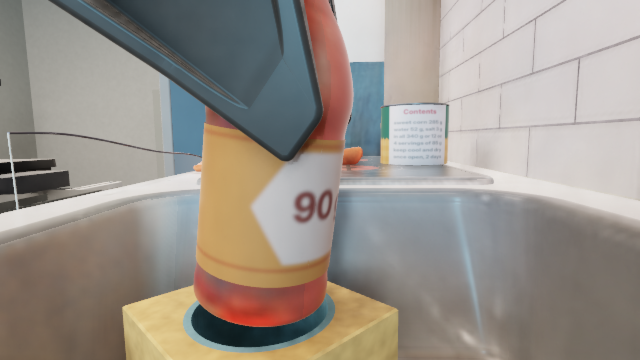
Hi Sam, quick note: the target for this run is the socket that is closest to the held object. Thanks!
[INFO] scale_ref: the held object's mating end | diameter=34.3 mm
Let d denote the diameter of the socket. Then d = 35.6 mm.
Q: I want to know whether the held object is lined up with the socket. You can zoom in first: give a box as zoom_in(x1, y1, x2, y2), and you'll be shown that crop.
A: zoom_in(50, 20, 390, 360)
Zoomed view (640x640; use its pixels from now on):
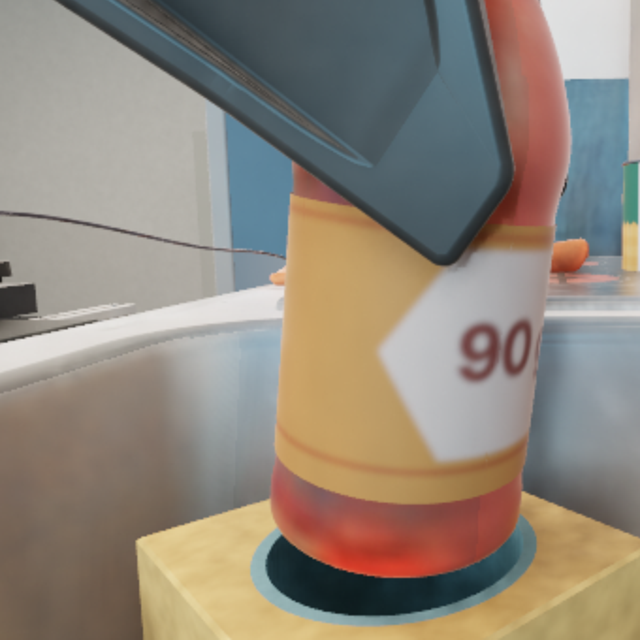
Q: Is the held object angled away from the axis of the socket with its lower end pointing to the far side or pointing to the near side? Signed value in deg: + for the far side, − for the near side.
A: +5
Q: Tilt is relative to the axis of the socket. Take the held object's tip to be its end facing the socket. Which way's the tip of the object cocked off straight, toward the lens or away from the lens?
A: Away
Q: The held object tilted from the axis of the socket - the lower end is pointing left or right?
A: left
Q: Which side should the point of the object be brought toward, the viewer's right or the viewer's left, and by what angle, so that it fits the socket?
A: The viewer's right, 7°
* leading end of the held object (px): (396, 513)
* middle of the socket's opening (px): (398, 542)
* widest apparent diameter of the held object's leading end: 243 px
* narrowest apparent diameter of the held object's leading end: 123 px
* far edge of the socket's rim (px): (396, 493)
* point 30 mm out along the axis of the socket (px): (391, 333)
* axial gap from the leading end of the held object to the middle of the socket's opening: 4.5 mm
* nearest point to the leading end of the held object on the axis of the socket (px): (397, 512)
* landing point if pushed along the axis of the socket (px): (397, 543)
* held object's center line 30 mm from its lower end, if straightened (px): (390, 301)
